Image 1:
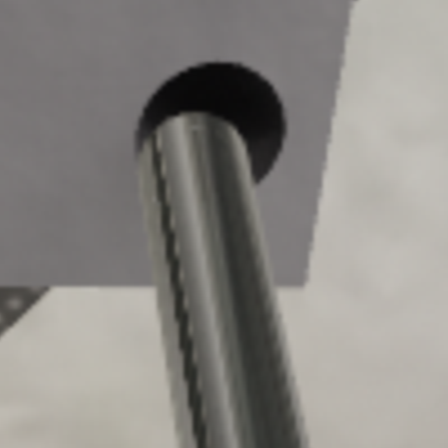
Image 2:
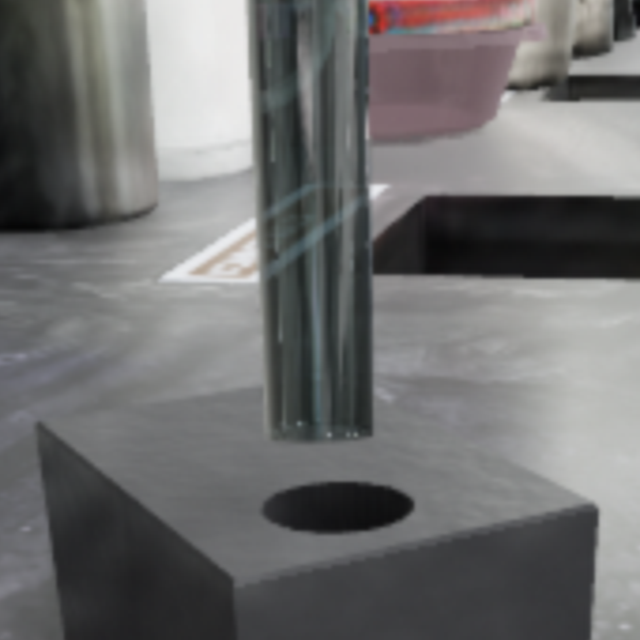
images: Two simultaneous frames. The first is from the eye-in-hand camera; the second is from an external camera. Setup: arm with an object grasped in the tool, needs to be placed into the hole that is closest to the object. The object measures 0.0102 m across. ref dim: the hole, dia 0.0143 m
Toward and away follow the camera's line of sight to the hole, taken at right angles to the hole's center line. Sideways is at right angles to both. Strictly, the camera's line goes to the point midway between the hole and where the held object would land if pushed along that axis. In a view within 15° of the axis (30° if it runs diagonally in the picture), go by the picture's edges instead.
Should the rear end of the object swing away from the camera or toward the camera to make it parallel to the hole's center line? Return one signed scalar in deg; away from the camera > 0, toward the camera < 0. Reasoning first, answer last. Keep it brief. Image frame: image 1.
If it were straight, the object would be seen about 28° from end-on
It's seen about 22° from end-on
Its rear end leans 28 - 22 = 6° toward the camera, so its leading end points away from the camera
=> 6
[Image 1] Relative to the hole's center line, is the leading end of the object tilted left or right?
right
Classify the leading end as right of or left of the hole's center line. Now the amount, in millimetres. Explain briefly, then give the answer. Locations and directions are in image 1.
Leading end at (192, 166), hole at (210, 135)
Gap along the axis ≈ 6.1 mm
Pushed straight in, it lands at (181, 137)
Its miss has a component of 27.8 px left
Scale that way ≈ 10.87 px/mm
Offset = 27.8 / 10.87 = 2.6 mm
=> left, 2.6 mm
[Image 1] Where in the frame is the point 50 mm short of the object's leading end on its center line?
(234, 395)
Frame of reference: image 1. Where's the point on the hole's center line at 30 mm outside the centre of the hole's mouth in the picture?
(271, 283)
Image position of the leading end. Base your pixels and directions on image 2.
(319, 434)
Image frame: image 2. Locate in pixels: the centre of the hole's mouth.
(337, 506)
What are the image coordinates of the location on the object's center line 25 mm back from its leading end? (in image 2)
(310, 133)
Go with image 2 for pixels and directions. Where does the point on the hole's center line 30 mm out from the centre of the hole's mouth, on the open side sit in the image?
(326, 154)
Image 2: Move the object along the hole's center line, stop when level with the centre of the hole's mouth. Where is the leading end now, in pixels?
(322, 498)
